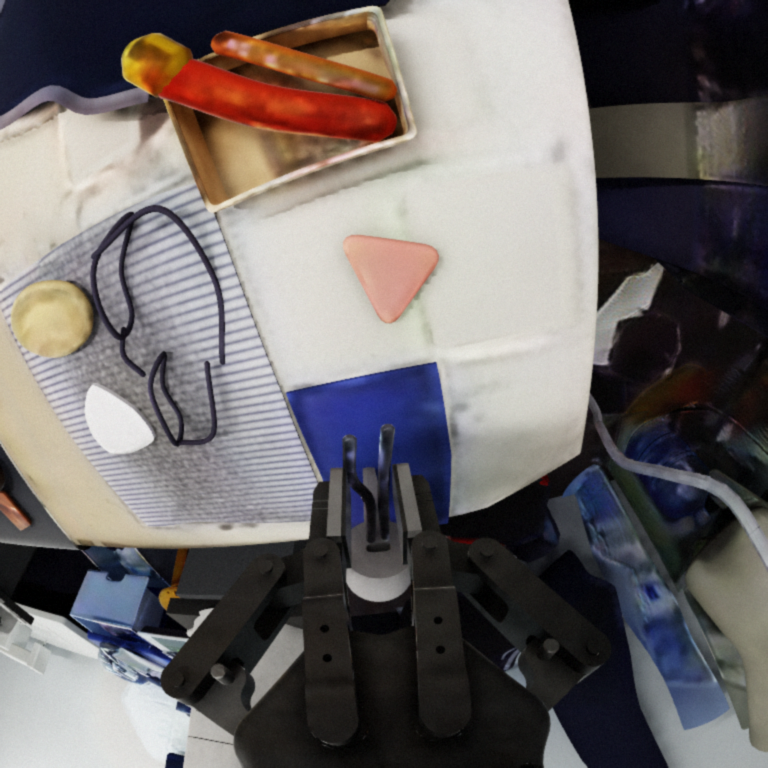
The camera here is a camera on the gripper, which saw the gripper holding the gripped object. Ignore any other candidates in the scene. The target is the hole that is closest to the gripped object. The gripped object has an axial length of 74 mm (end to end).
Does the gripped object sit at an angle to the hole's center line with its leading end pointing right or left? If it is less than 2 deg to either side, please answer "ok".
ok
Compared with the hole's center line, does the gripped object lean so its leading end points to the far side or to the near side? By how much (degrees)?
0 deg
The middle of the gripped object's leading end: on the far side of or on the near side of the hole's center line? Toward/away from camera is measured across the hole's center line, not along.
far side
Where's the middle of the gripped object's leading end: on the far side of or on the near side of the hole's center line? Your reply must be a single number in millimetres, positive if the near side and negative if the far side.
-3
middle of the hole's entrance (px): (378,547)
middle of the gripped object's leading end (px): (378,540)
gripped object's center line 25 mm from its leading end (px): (377,509)
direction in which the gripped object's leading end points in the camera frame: [0.00, 0.85, 0.53]
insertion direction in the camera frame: [-0.01, 0.85, 0.53]
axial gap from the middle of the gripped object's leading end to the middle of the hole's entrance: 2 mm
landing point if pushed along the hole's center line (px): (378,542)
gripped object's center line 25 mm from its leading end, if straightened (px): (378,510)
